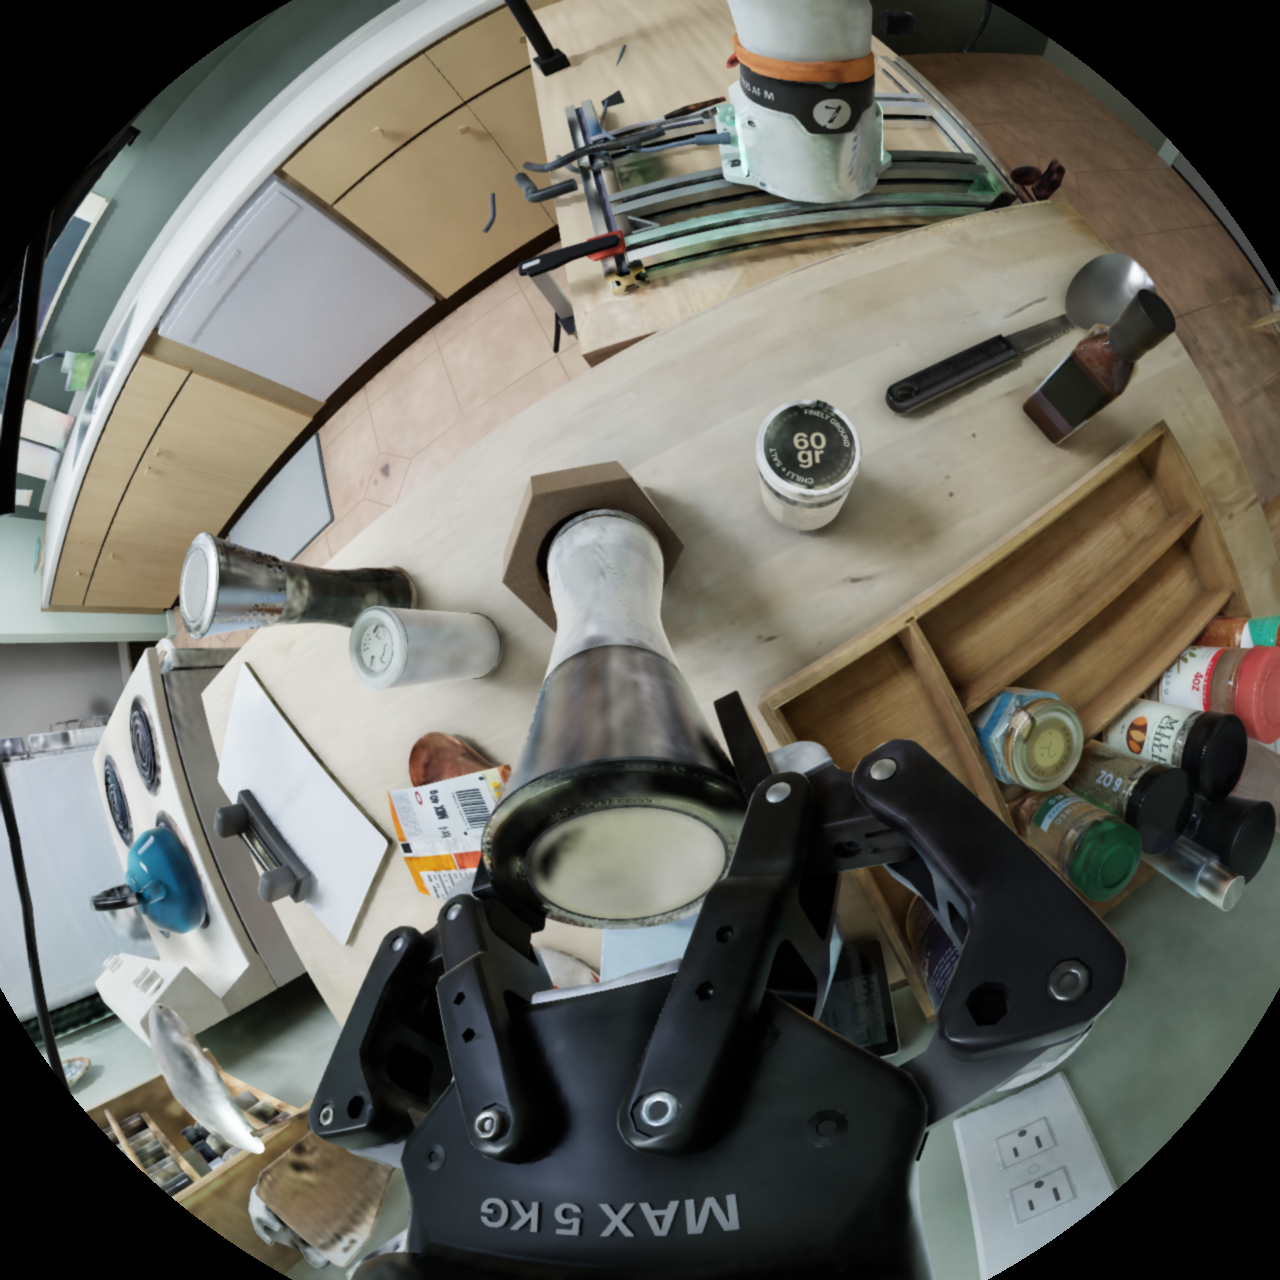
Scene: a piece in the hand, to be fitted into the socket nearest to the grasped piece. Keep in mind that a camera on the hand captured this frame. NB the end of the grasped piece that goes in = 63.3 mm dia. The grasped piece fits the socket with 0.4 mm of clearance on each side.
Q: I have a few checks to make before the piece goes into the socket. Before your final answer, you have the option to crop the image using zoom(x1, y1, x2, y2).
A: zoom(480, 410, 1020, 950)
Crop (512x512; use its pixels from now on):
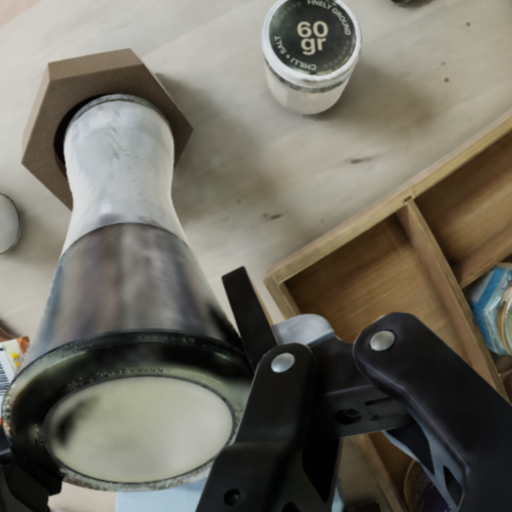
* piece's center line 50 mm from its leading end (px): (120, 184)
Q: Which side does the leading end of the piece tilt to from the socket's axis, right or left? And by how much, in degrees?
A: right, 6.3°
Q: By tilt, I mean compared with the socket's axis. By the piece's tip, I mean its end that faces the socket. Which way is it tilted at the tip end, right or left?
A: right
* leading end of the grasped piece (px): (118, 147)
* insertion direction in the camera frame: [-0.22, -0.53, 0.82]
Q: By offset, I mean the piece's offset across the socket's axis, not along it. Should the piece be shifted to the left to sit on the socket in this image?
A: Yes
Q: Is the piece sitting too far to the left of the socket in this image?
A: No
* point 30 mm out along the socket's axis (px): (116, 168)
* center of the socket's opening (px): (108, 145)
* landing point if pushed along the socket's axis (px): (117, 143)
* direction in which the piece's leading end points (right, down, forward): [-0.08, -0.48, 0.87]
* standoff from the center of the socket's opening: 0.0058 m
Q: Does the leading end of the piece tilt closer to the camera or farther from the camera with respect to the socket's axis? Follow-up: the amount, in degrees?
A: farther, 6.1°
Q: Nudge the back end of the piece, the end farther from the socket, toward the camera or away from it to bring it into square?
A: Away from it
